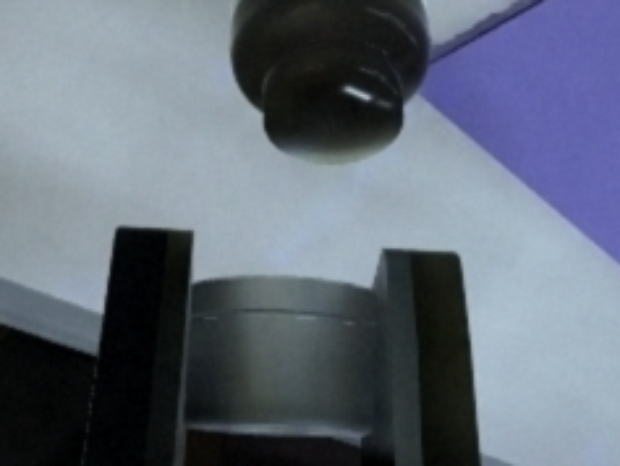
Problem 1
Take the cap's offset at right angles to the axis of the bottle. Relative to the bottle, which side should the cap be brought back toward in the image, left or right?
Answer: Right
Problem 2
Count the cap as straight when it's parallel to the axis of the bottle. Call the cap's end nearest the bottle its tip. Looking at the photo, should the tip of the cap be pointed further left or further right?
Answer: It should be pointed further left.
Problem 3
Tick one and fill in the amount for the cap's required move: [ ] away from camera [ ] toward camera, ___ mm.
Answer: Toward camera, 4.8 mm
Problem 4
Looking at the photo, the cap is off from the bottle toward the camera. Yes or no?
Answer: No
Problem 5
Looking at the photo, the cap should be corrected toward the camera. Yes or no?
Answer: Yes
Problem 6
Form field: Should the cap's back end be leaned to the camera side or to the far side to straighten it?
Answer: The back end should be leaned 20.3° to the camera side.
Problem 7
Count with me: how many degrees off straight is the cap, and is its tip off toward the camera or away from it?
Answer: 20.3 degrees, toward the camera.
